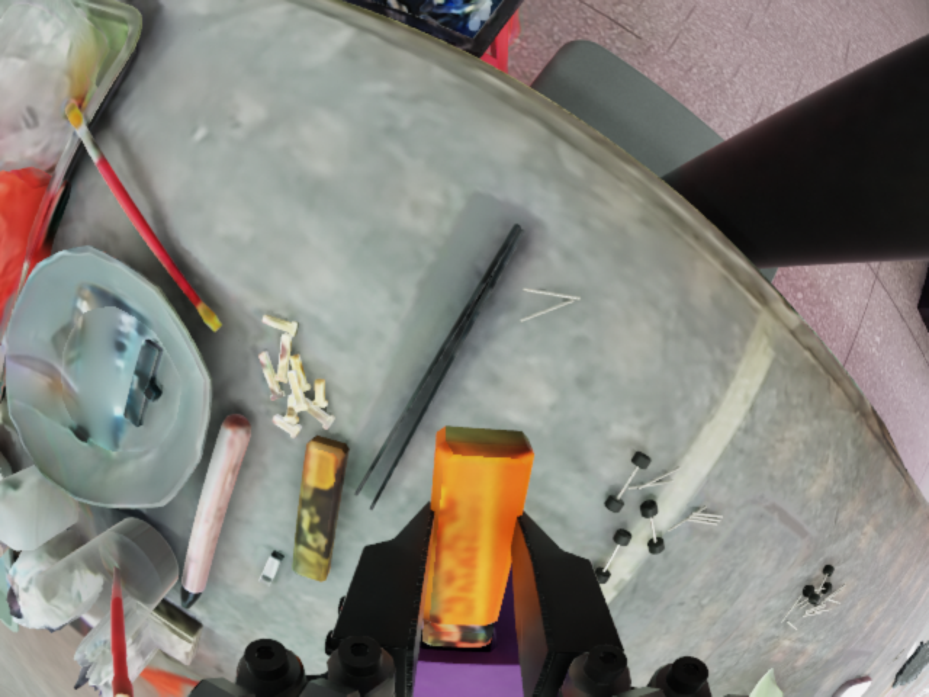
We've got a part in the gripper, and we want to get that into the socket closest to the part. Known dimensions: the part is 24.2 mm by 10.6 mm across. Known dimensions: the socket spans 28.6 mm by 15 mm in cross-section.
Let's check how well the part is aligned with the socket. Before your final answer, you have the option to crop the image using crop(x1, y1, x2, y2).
crop(360, 330, 700, 670)
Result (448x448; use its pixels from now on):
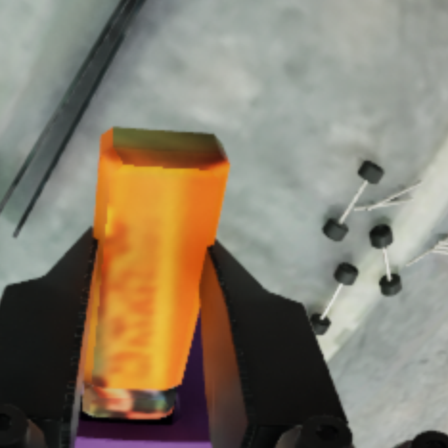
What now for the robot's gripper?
Swing the part's back end 10 degrees away from the camera, pivoting on its leading end. Turn it 2 degrees clockwise, as seen from its back end. Shift the part 2 mm away from the camera. Then slide it straight in.
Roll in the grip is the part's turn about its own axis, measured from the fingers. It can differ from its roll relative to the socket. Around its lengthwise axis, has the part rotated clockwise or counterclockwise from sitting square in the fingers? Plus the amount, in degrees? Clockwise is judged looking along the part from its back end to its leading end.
Counterclockwise, 4 degrees
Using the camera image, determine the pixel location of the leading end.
(126,406)
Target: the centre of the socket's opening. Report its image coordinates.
(127,404)
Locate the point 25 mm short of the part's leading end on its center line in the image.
(135,348)
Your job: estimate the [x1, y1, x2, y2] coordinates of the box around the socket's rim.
[73, 383, 180, 425]
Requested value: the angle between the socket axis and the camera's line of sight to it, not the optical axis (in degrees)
45 degrees
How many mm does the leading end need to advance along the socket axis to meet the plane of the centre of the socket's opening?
2 mm
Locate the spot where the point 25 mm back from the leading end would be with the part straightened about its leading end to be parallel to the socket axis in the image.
(134,337)
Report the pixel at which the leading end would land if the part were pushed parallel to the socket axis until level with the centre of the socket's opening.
(125,410)
